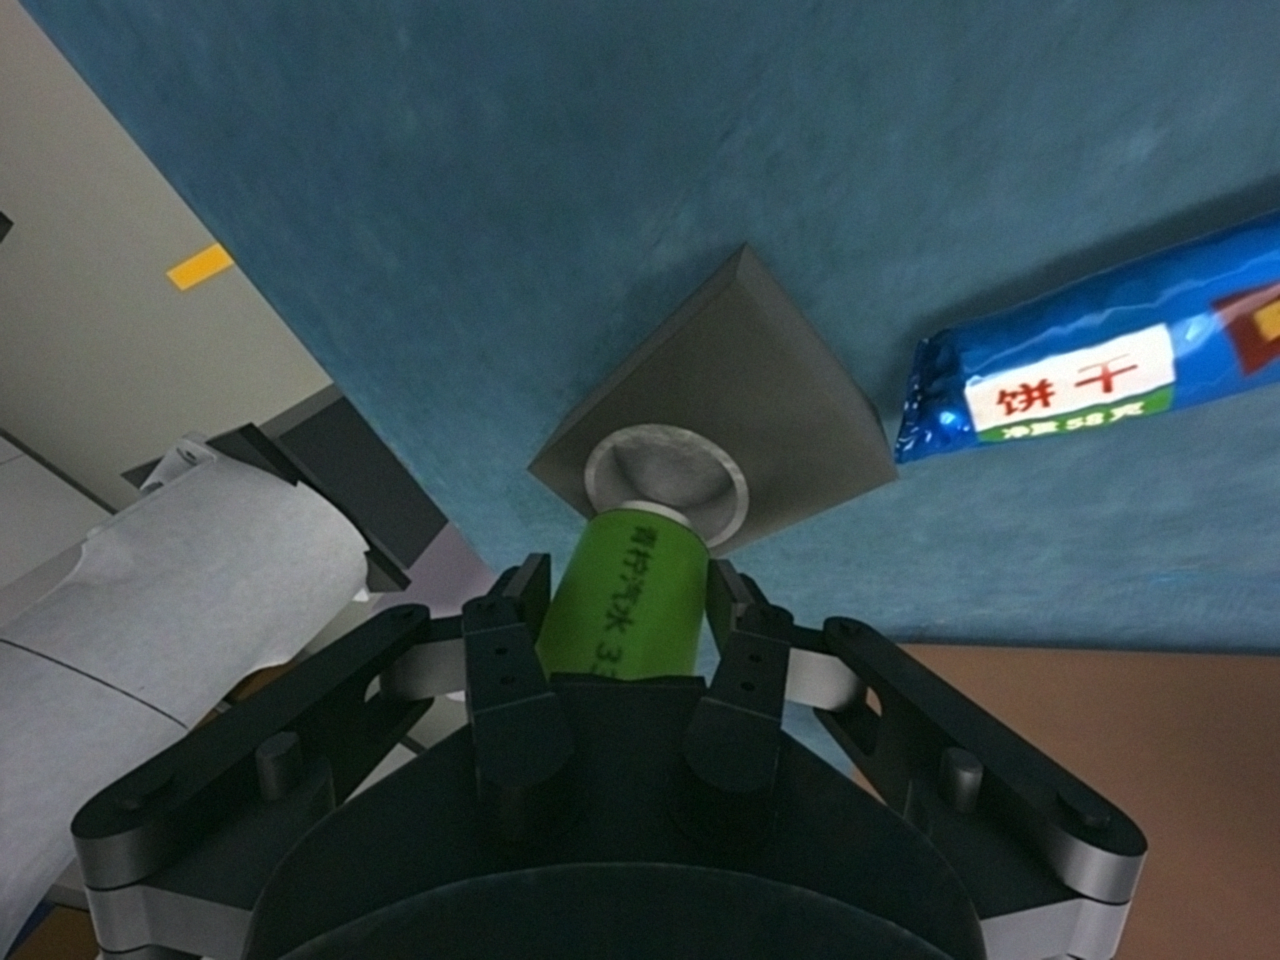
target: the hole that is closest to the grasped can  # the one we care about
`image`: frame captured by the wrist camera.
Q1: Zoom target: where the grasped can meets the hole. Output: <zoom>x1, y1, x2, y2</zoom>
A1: <zoom>500, 350, 880, 730</zoom>
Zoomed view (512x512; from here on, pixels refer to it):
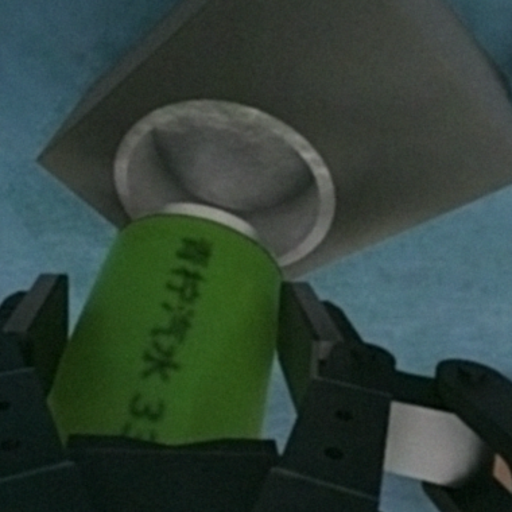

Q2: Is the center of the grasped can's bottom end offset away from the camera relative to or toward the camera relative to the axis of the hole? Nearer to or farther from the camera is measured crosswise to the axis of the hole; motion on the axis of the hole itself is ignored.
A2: Away

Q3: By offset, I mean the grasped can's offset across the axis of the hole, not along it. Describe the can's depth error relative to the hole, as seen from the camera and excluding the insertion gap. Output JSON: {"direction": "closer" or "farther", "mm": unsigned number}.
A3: {"direction": "farther", "mm": 21.0}

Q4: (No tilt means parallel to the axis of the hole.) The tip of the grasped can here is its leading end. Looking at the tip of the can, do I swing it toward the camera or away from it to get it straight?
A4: Away

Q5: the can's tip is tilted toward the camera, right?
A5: yes
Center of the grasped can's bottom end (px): [200, 255]
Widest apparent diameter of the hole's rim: 197 px
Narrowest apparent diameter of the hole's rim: 145 px
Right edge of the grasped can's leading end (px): [275, 278]
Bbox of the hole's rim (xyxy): [127, 113, 320, 263]
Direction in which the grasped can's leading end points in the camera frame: [0.24, -0.69, 0.68]
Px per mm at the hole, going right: 3.3
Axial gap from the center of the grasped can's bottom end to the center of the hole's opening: 6.5 mm
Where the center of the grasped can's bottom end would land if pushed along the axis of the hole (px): [205, 240]
